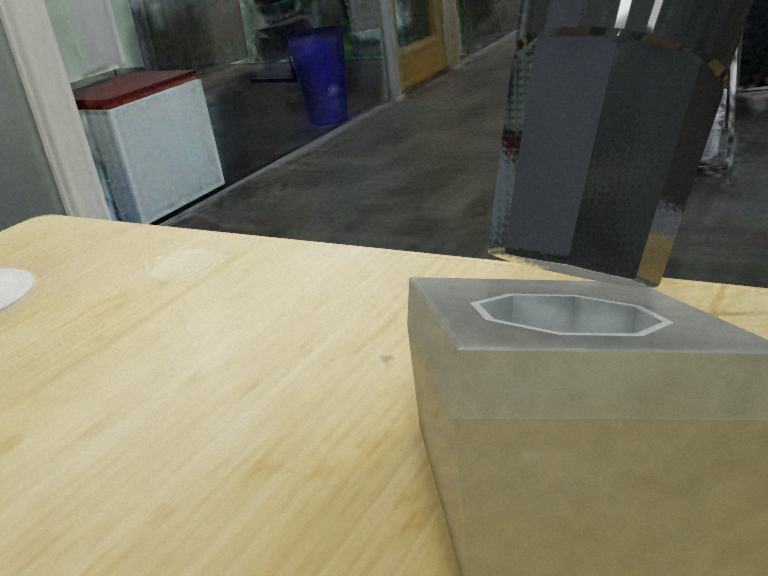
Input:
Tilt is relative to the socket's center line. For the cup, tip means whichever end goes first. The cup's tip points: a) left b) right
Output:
a

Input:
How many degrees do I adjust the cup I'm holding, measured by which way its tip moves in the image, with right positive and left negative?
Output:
7.7°

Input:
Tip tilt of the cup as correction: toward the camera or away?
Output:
As correction, the tip should be tilted 12.2° away from the camera.
